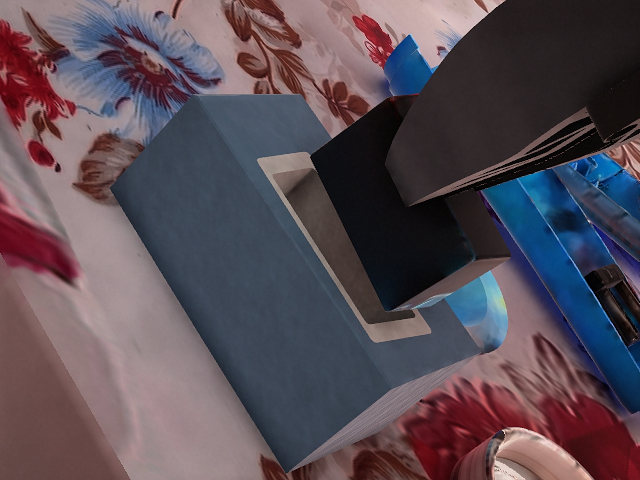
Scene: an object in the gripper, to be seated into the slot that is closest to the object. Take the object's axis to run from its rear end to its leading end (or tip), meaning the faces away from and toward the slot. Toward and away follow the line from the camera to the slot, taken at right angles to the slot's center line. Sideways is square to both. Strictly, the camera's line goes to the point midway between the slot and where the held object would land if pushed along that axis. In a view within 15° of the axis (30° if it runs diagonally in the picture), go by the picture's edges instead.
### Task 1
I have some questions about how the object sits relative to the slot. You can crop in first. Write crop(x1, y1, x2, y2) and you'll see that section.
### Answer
crop(220, 130, 540, 450)
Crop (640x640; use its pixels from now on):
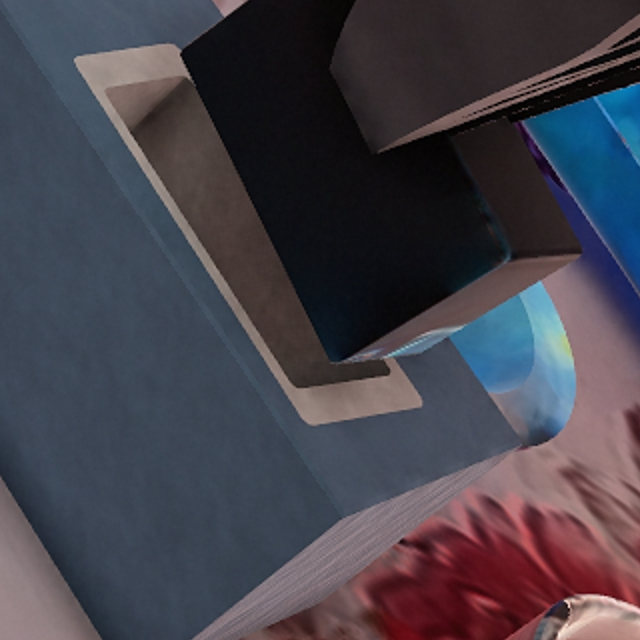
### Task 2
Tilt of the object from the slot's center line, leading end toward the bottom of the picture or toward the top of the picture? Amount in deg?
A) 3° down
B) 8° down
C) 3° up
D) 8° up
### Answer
D
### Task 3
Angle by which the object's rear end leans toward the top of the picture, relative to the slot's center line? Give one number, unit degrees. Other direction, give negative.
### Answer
-8
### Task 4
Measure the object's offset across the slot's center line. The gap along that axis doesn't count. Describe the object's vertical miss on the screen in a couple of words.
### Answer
Too far down
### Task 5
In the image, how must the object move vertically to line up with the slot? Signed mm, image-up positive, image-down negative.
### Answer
+1.5 mm
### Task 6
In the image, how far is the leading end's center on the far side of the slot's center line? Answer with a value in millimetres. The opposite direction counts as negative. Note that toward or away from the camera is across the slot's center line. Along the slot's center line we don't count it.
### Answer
-0.8
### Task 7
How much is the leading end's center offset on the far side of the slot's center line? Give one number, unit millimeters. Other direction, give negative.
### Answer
-0.8
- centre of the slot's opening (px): [242, 230]
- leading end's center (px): [291, 203]
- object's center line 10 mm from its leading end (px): [354, 161]
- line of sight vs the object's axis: 60°
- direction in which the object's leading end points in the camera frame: [-0.70, 0.47, 0.54]
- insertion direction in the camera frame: [-0.63, 0.59, 0.50]
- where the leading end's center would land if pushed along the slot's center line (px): [248, 242]
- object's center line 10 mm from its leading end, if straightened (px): [348, 151]
